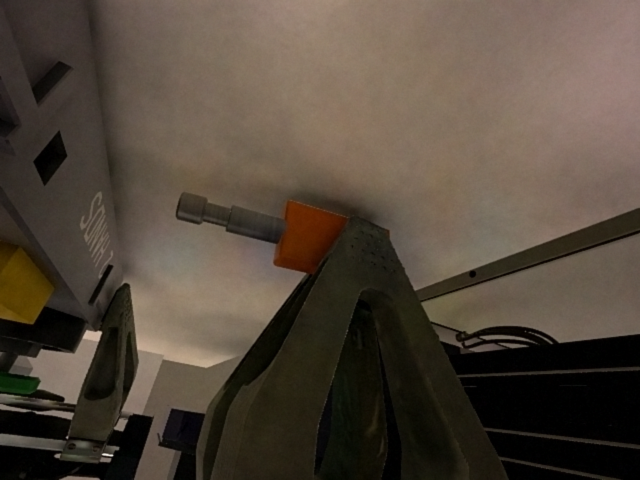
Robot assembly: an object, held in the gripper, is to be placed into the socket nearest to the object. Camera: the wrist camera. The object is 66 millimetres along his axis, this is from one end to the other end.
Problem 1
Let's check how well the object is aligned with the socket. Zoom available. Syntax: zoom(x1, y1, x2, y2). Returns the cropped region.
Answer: zoom(0, 10, 380, 390)
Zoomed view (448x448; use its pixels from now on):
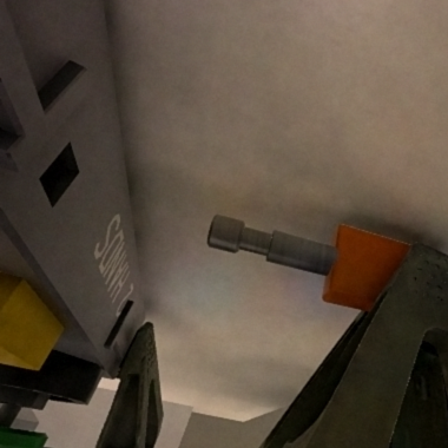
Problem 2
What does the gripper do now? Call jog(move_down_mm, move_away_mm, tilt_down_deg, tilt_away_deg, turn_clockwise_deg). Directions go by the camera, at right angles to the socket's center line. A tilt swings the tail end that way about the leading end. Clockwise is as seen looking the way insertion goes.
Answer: jog(0.0, -6.9, 6, 2, 0)
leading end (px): [211, 229]
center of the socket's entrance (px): [60, 175]
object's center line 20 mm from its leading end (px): [297, 252]
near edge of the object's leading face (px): [209, 228]
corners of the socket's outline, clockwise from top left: [69, 140], [79, 172], [52, 208], [38, 178]
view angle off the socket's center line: 68 degrees
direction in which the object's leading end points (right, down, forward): [-0.92, -0.24, -0.32]
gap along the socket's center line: 26.4 mm
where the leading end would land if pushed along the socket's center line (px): [76, 181]
